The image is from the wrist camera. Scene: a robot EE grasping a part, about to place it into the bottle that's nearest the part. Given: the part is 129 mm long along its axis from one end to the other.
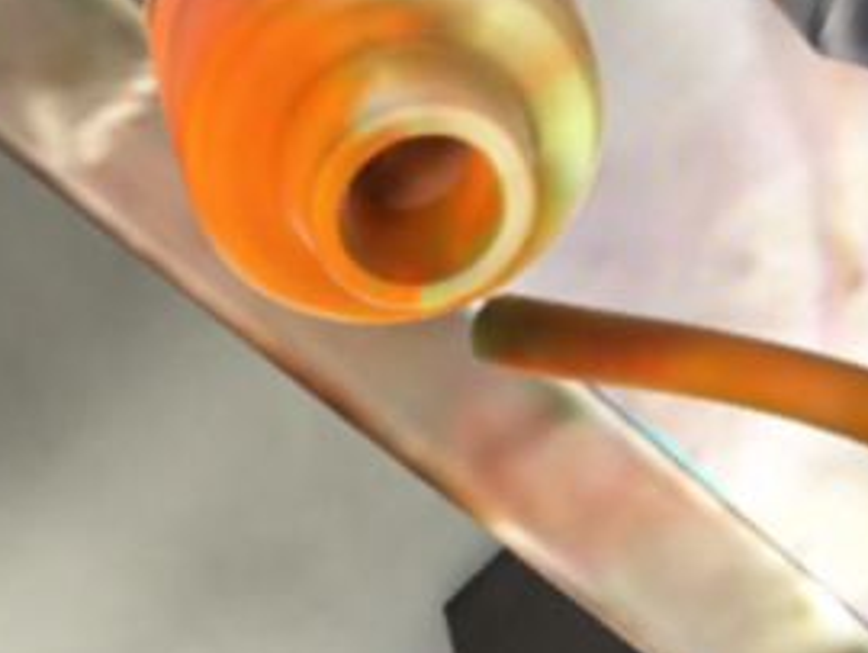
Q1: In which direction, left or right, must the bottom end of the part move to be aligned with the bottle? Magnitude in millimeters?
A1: 2.8 mm left
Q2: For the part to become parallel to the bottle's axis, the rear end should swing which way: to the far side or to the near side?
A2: Far side
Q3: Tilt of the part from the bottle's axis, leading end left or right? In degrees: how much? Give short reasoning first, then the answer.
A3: Leading end at x=498, y=329
30 mm back along its center line: x=714, y=392
If it were straight, that would be at x=556, y=495
The difference has a component of 184.3 px right
At about 13.17 px/mm, that's 184.3 / 13.17 = 14.0 mm
Its rear end leans asin(14.0 / 30) = 28° that way, so its leading end points left
Answer: 28 degrees left
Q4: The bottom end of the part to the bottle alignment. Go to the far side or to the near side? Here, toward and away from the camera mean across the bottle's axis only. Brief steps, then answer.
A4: Leading end at x=498, y=329, bottle at x=424, y=208
Gap along the axis ≈ 11.7 mm
Pushed straight in, it lands at x=480, y=276
Its miss has a component of 81.8 px to the far side
Scale that way ≈ 9.66 px/mm
Offset = 81.8 / 9.66 = 8.5 mm
Answer: Near side
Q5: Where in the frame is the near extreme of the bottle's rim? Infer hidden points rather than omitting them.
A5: x=401, y=139
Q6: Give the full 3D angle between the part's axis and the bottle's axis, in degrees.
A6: 28
